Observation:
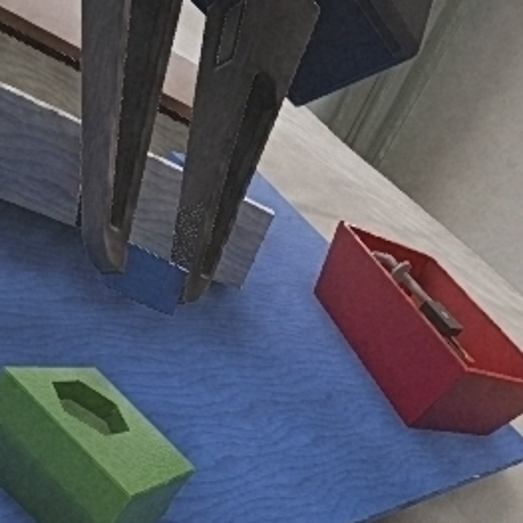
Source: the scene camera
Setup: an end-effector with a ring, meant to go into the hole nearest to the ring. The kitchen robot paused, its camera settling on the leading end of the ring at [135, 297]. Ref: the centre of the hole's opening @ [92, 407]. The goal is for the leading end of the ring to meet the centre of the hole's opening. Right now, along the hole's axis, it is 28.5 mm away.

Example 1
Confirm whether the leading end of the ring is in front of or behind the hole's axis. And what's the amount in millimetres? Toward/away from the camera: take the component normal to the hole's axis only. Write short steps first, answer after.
Leading end at [135, 297], hole at [92, 407]
Gap along the axis ≈ 28.5 mm
Pushed straight in, it lands at [88, 378]
Its miss has a component of 21.7 px away from the viewer
Scale that way ≈ 1.41 px/mm
Offset = 21.7 / 1.41 = 15.4 mm
Answer: behind, 15.4 mm
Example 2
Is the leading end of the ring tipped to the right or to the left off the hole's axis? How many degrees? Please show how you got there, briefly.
Leading end at [135, 297]
10 mm back along its center line: [147, 259]
If it were straight, that would be at [154, 264]
The difference has a component of 8.7 px to the left
At about 4.03 px/mm, that's 8.7 / 4.03 = 2.2 mm
Its tail end leans asin(2.2 / 10) = 13° that way, so its leading end points to the right
Answer: right, 13°
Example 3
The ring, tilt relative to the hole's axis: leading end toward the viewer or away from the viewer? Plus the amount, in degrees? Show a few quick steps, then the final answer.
If it were straight, the ring would be seen about 76° from end-on
It's seen about 85° from end-on
Its tail end leans 85 - 76 = 9° away from the viewer, so its leading end points toward the viewer
Answer: toward, 9°
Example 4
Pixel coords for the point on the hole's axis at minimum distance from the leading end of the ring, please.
[143, 322]
